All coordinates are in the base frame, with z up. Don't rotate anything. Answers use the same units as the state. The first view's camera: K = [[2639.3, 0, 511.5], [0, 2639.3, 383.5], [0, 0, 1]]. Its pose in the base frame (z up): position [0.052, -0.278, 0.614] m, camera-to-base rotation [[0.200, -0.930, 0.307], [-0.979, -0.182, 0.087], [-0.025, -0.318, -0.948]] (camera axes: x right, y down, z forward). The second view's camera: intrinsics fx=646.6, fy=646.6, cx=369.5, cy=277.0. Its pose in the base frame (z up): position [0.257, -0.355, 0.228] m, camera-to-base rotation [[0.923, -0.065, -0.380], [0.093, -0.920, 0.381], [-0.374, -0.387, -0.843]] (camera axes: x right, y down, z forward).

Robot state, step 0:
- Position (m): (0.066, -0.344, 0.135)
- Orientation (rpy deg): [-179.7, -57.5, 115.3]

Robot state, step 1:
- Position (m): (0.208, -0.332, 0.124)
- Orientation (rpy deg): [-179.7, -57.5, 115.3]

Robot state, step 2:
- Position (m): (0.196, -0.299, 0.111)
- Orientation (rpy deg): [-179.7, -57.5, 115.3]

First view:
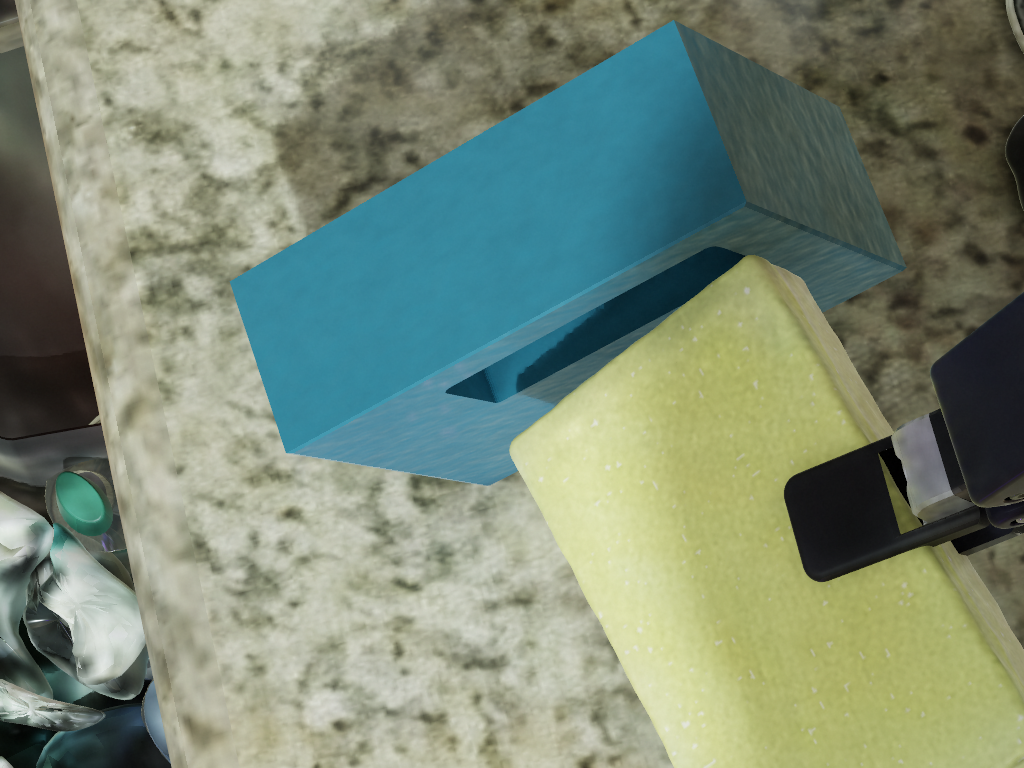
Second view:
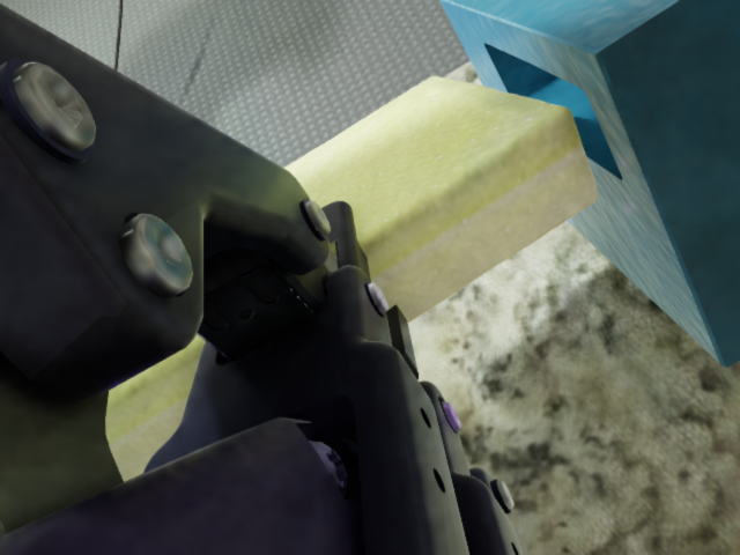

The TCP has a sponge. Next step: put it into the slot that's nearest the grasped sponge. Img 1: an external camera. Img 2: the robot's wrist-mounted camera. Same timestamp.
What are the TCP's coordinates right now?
(0.196, -0.299, 0.111)

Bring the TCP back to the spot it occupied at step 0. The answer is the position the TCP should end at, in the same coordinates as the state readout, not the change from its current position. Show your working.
Now at (0.196, -0.299, 0.111)
Move by (-0.130, -0.045, 0.024)
x: 0.196 - 0.130 = 0.066
y: -0.299 - 0.045 = -0.344
z: 0.111 + 0.024 = 0.135
=> (0.066, -0.344, 0.135)
